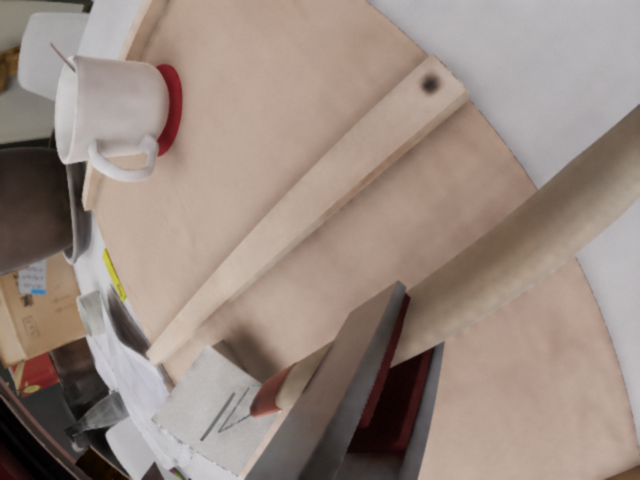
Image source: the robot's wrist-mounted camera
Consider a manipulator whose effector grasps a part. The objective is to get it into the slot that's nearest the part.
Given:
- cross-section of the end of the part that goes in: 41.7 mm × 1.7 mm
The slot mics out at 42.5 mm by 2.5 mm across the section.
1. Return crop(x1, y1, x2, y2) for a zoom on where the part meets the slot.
crop(200, 320, 360, 480)
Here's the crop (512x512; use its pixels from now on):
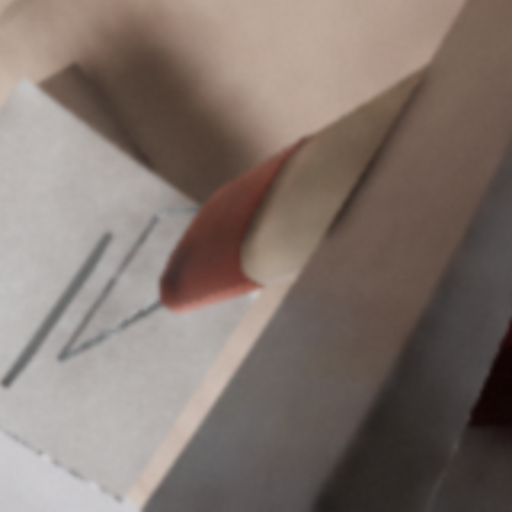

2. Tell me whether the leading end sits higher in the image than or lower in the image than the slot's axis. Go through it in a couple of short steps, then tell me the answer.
Leading end at [109, 285], slot at [58, 310]
Gap along the axis ≈ 8.1 mm
Pushed straight in, it lands at [102, 282]
Its miss has a component of 31.6 px toward the top of the picture
Scale that way ≈ 4.51 px/mm
Offset = 31.6 / 4.51 = 7.0 mm
So: Higher

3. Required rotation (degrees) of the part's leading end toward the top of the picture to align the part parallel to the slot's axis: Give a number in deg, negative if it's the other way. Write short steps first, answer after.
Leading end at [109, 285]
50 mm back along its center line: [207, 245]
If it were straight, that would be at [162, 307]
The difference has a component of 63.8 px toward the top of the picture
At about 5.95 px/mm, that's 63.8 / 5.95 = 10.7 mm
Its rear end leans asin(10.7 / 50) = 12° that way, so its leading end points toward the bottom of the picture
So: 12

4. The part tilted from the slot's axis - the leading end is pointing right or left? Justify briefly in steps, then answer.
Leading end at [109, 285]
50 mm back along its center line: [207, 245]
If it were straight, that would be at [162, 307]
The difference has a component of 45.9 px right
At about 6.04 px/mm, that's 45.9 / 6.04 = 7.6 mm
Its rear end leans asin(7.6 / 50) = 9° that way, so its leading end points left
So: Left

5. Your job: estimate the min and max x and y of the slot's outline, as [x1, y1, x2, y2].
[2, 231, 111, 387]

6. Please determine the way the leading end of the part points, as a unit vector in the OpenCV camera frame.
[-0.54, 0.57, 0.62]

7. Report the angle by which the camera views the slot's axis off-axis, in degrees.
9
